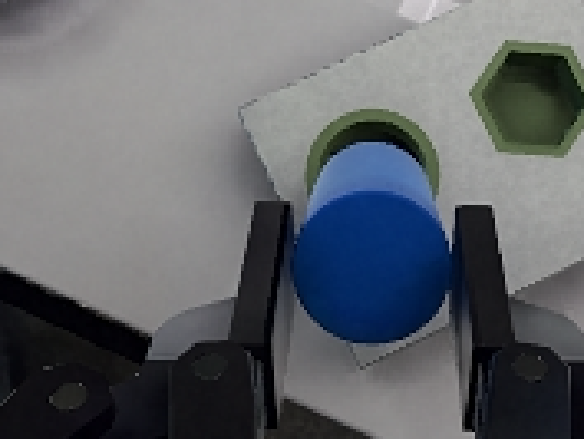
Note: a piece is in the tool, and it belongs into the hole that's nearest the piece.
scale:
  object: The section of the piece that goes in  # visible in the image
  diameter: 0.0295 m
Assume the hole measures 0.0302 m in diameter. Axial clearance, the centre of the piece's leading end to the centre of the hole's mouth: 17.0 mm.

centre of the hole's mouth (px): (372, 174)
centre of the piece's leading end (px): (372, 199)
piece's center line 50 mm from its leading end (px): (370, 256)
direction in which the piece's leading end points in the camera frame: [-0.02, -0.27, 0.96]
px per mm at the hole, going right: 3.7
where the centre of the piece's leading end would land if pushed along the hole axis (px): (372, 208)
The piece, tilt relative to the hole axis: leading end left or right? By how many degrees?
right, 1°
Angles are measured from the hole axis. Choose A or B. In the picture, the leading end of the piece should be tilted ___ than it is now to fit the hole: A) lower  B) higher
A
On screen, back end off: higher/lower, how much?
Lower, 21°
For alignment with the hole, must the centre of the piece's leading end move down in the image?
no
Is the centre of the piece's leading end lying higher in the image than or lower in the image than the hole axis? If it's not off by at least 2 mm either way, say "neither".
lower
